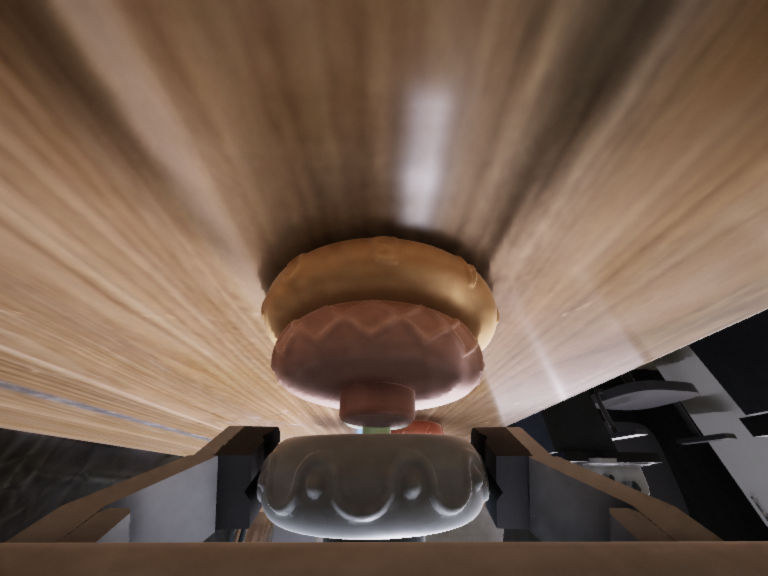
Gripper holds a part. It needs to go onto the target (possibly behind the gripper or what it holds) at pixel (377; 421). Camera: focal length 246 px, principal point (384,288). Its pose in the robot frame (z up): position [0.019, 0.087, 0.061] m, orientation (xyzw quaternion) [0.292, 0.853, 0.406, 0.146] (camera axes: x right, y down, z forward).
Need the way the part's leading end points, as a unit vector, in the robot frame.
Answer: [-0.04, -0.09, -1.00]
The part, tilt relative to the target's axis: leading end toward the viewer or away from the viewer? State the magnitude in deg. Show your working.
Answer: If it were straight, the part would be seen about 83° from end-on
It's seen about 88° from end-on
Its back end leans 88 - 83 = 5° away from the viewer, so its leading end points toward the viewer
Answer: 5 deg toward
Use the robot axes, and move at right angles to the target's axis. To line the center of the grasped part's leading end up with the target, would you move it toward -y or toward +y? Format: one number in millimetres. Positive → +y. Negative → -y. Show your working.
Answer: Move to the right ≈ 0.4 mm, along [-0.77, 0.64, 0.00]
Move away from the viewer ≈ 4.7 mm, along [0.64, 0.77, 0.00]
y: 0.4 × 0.64 + 4.7 × 0.77 = 3.9 mm
Answer: 3.9
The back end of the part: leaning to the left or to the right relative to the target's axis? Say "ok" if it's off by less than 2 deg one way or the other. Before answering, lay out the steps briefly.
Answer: Leading end at (375,437)
20 mm back along its center line: (374,526)
If it were straight, that would be at (372,528)
The difference has a component of 1.8 px to the right
At about 3.84 px/mm, that's 1.8 / 3.84 = 0.5 mm
Its back end leans asin(0.5 / 20) = 1° that way, so its leading end points to the left
Answer: ok
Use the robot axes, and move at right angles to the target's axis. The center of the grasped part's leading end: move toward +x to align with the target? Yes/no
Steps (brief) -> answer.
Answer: Move to the right ≈ 0.4 mm, along [-0.77, 0.64, 0.00]
Move away from the viewer ≈ 4.7 mm, along [0.64, 0.77, 0.00]
x: 0.4 × -0.77 + 4.7 × 0.64 = 2.7 mm
Answer: Yes
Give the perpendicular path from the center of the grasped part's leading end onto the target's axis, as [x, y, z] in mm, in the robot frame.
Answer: [2.7, 3.9, 0.0]
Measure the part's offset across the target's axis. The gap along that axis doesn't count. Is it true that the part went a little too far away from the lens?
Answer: No
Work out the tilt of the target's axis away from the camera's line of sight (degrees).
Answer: 80
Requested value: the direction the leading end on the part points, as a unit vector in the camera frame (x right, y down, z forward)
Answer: [-0.01, -0.83, 0.55]
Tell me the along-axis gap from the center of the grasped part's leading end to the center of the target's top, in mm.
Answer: 5.4
